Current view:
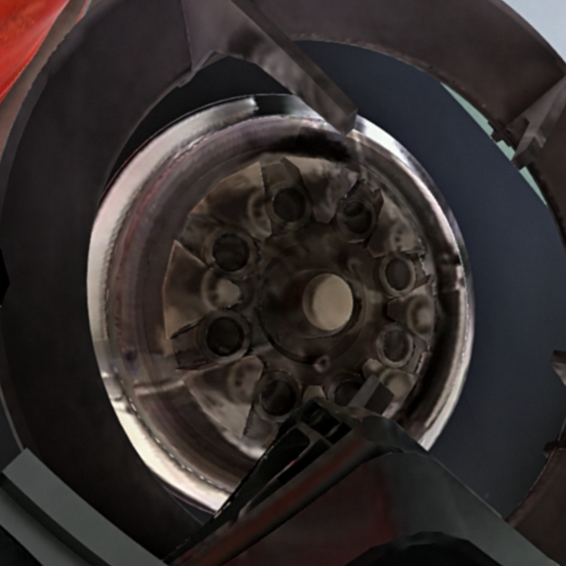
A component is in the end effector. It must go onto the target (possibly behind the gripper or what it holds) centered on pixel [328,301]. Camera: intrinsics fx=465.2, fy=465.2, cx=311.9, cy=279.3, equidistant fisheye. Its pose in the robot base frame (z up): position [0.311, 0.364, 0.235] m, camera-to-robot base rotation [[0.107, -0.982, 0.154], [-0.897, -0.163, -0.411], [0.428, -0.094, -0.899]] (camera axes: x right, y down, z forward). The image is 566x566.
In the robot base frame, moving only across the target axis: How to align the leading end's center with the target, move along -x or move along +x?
-x
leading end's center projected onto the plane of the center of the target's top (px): (320, 295)
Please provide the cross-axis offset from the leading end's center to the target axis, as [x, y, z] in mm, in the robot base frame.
[-2.3, -4.1, 0.0]
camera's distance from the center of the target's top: 21.4 cm
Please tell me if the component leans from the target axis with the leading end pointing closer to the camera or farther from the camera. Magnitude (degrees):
1.4 degrees farther
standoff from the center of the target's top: 54 mm
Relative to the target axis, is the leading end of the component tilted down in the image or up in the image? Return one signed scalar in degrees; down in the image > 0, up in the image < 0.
8.6
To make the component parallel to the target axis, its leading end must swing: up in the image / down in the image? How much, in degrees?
8.6 degrees up
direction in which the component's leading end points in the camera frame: [-0.38, 0.24, 0.89]
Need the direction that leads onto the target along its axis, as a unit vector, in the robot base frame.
[0.00, 0.00, -1.00]
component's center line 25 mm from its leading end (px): (429, 267)
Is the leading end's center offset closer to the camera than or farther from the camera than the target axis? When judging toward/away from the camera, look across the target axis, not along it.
closer
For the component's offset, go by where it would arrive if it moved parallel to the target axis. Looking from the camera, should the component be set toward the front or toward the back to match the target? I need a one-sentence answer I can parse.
It should be set toward the back.
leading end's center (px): (387, 285)
